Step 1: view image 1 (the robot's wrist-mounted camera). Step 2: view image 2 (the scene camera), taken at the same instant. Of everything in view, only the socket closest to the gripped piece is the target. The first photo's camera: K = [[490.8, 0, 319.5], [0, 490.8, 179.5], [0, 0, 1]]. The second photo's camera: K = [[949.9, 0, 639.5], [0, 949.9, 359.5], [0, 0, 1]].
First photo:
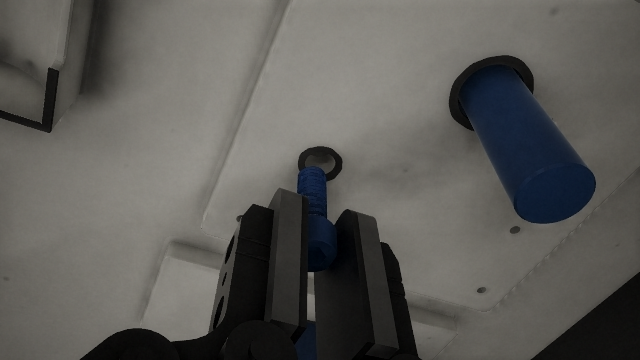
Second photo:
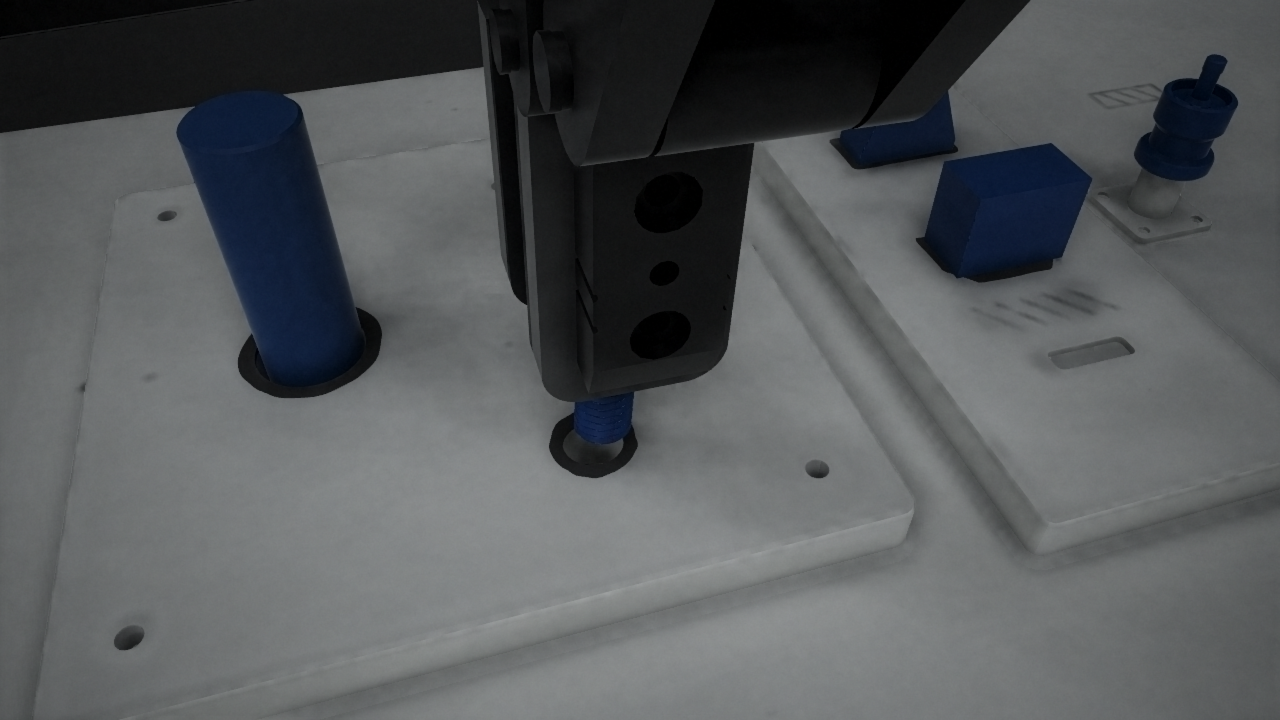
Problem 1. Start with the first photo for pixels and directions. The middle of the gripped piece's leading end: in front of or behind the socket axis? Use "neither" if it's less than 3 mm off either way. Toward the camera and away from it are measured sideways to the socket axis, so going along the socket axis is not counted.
neither

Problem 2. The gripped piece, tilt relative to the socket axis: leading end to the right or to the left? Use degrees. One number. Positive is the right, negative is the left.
1.2

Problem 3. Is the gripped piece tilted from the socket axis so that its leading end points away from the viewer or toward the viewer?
Toward

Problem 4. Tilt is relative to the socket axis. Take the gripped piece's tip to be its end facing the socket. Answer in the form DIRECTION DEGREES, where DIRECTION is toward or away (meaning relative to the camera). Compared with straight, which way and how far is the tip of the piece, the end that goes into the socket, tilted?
toward 4.4
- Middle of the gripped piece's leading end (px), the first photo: (311, 177)
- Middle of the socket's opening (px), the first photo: (320, 164)
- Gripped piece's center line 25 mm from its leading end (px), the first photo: (311, 247)
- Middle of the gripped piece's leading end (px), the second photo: (602, 424)
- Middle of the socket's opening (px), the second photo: (593, 441)
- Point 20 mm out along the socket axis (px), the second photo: (588, 339)
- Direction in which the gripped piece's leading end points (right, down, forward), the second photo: [-0.08, 0.74, 0.67]
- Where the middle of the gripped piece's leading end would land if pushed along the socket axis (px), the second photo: (603, 451)
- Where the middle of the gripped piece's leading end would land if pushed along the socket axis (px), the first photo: (311, 164)
